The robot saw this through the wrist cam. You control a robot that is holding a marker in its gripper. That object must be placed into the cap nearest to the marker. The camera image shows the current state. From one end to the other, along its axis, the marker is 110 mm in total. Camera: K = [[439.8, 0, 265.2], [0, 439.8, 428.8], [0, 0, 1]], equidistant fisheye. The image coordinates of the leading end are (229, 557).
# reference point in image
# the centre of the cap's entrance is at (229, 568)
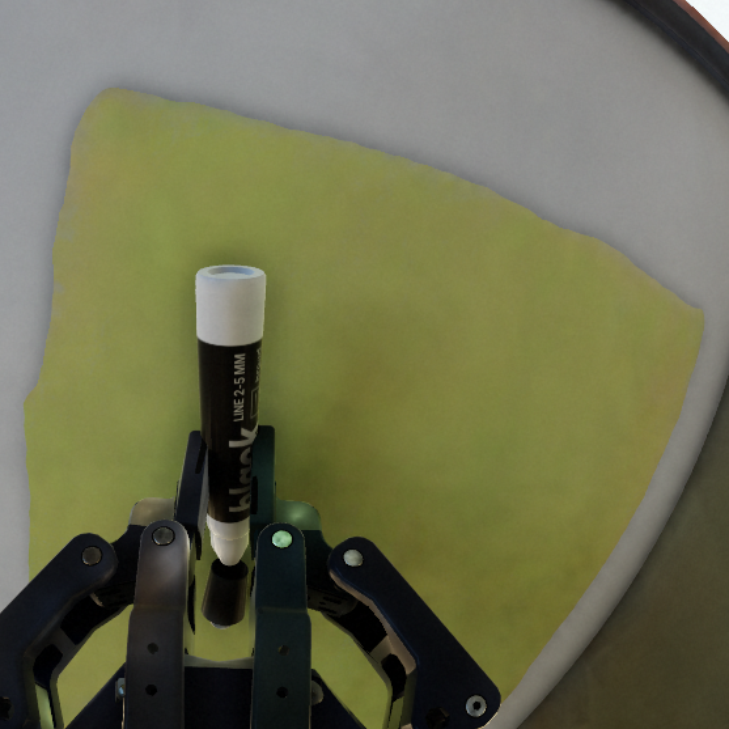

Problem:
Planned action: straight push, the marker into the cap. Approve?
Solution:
No. Swing the marker's tail end 6 deg right and 14 deg farther from the camera, pivoting on its leading end. Shift the marker 1 mm right and 3 mm closer to the camera. Then guide it straight in.
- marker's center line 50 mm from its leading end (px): (229, 457)
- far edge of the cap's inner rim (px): (231, 557)
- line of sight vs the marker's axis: 40 deg
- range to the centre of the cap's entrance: 17.7 cm
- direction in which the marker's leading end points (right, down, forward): [-0.05, 0.84, 0.54]
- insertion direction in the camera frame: [-0.17, 0.93, 0.33]
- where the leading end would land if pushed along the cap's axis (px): (228, 563)
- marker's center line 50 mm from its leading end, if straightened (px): (249, 442)
